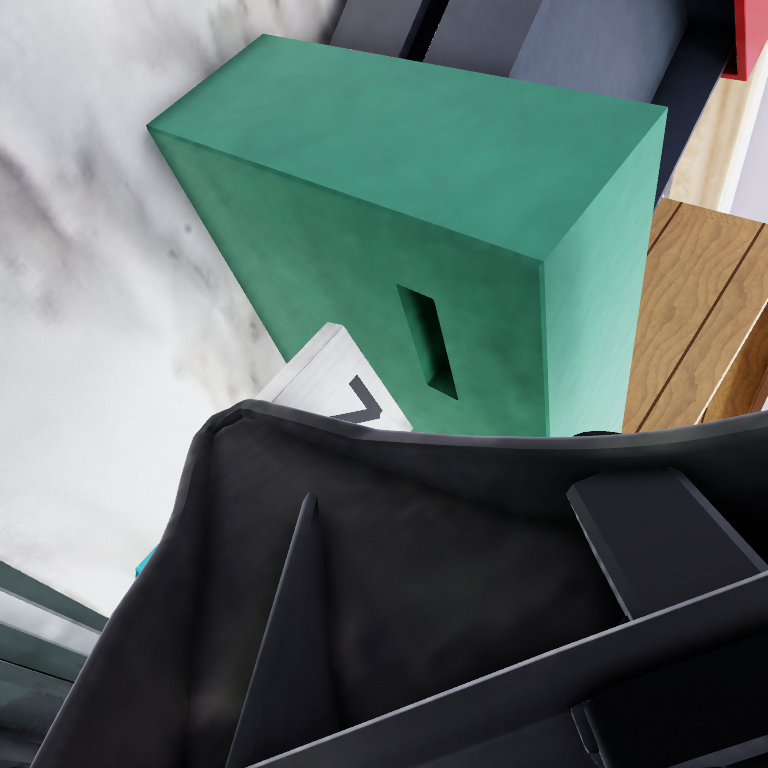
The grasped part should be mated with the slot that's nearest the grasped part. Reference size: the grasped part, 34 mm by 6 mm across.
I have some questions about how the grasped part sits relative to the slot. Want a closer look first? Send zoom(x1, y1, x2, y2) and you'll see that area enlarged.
zoom(260, 220, 520, 480)
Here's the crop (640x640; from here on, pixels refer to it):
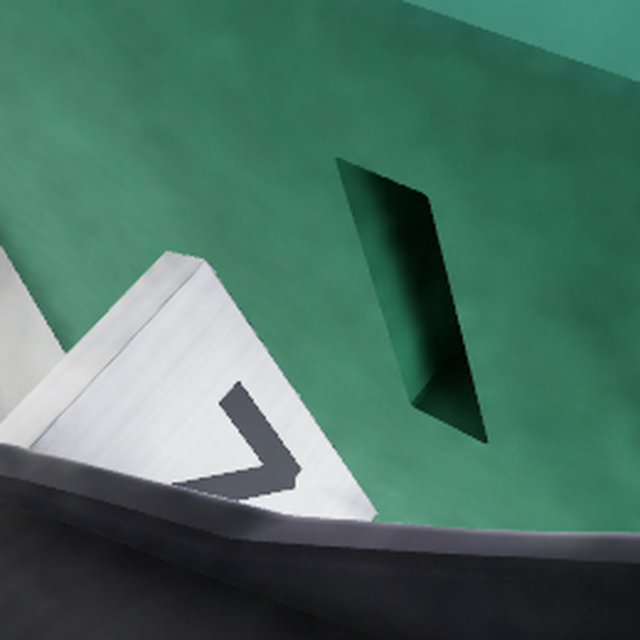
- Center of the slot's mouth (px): x=418, y=313
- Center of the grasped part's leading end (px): x=278, y=387
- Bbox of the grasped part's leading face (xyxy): [166, 248, 380, 512]
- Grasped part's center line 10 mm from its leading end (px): x=209, y=465
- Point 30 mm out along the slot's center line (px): x=218, y=552
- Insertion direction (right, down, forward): [0.61, -0.72, 0.34]
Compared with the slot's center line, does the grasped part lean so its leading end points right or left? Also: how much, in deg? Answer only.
Right, 0.7 degrees
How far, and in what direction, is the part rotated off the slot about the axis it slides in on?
19.3 degrees counterclockwise
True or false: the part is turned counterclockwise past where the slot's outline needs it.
True
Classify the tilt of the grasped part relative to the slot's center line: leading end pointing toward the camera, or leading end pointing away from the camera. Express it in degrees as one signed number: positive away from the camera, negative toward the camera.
0.0
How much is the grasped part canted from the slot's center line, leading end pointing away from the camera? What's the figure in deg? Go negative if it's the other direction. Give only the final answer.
0.0
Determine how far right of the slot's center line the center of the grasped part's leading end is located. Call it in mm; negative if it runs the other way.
-5
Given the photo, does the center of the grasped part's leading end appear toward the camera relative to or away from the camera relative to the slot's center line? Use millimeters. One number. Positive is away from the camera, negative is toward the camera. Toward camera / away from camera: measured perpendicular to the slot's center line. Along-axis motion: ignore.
2
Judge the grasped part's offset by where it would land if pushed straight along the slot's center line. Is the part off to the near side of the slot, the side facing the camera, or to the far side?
far
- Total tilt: 0.7 degrees
